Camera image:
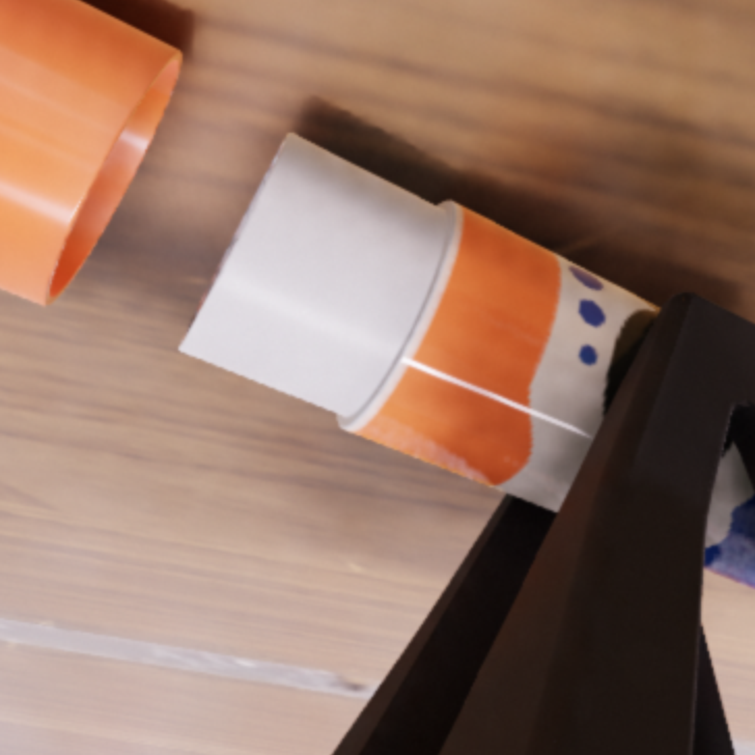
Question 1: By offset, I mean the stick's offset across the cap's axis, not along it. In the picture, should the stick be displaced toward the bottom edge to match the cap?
No

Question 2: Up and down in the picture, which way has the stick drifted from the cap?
Down

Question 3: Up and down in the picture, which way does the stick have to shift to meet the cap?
Up
